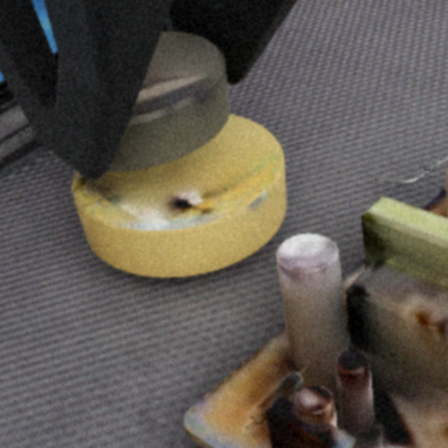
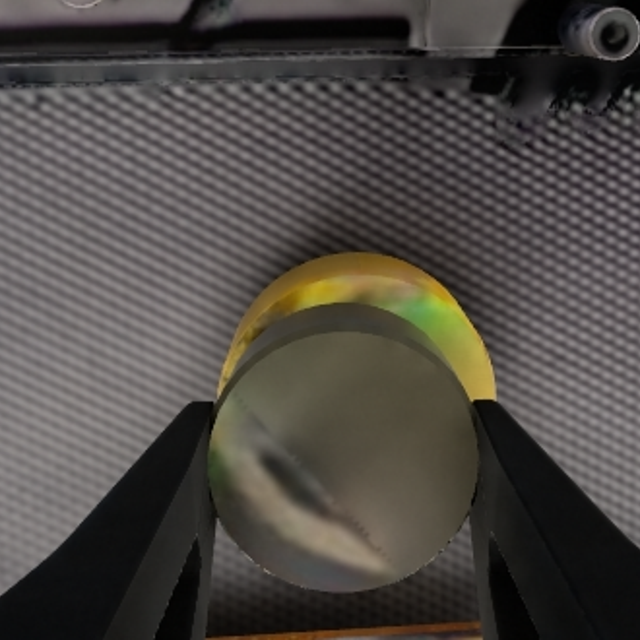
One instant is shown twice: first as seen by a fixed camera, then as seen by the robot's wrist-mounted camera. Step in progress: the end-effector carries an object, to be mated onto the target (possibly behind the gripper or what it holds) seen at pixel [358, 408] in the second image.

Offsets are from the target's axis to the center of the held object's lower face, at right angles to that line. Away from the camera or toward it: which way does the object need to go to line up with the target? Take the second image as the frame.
away

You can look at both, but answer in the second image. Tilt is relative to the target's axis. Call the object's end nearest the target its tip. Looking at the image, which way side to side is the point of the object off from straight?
Right

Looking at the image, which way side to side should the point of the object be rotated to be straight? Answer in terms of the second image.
Left

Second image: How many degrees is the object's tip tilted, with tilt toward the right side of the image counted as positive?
2°

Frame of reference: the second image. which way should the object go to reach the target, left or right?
right

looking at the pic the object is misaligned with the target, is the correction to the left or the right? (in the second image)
to the right

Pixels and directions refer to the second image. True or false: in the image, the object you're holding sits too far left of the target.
True

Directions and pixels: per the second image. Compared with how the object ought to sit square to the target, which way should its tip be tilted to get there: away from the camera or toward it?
Toward it

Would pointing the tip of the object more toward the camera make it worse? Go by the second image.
No

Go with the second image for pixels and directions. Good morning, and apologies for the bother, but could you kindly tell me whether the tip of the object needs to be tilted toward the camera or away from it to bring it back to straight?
Toward
